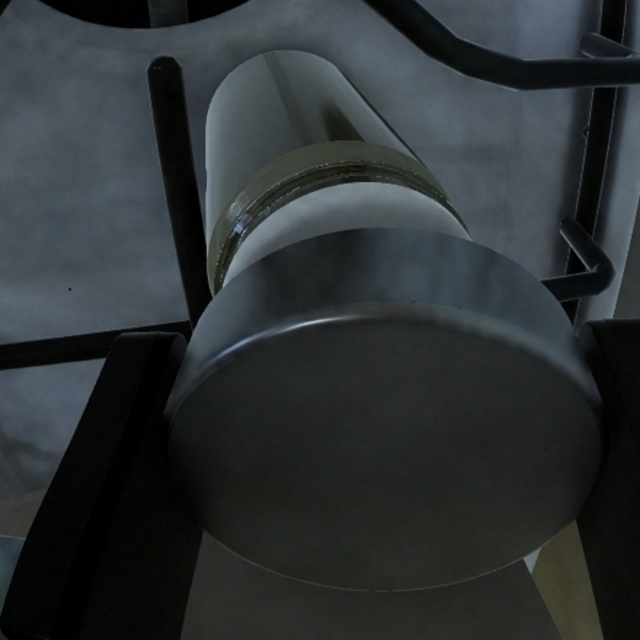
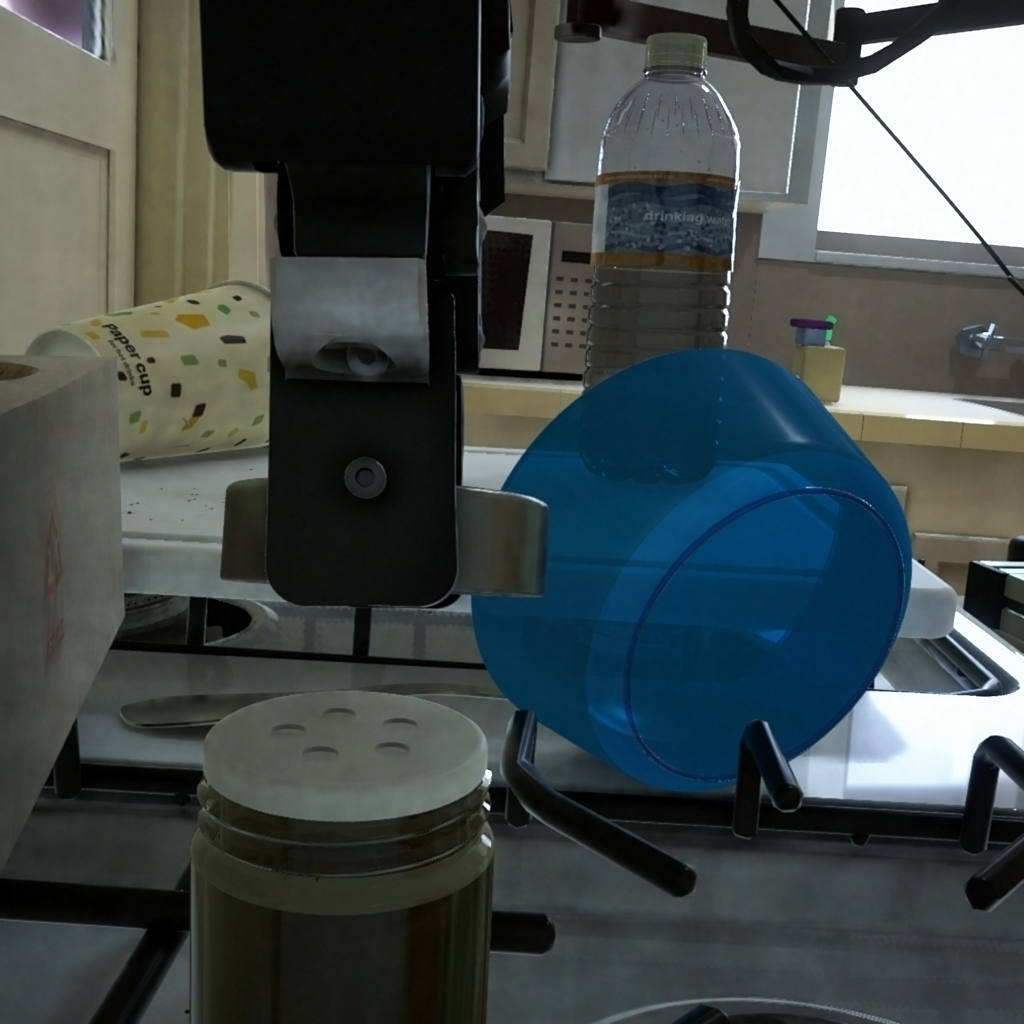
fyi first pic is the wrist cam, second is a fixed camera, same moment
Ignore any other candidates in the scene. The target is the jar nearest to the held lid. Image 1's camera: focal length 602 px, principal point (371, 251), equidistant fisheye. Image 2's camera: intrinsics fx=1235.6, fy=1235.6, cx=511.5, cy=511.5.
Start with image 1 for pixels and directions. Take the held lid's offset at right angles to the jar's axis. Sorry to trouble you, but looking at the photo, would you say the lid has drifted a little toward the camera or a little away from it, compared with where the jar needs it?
toward
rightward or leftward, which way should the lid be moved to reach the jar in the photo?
rightward
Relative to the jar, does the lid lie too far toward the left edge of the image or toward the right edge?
It lies too far toward the left edge.
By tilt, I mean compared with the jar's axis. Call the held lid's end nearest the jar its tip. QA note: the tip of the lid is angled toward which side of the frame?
Right
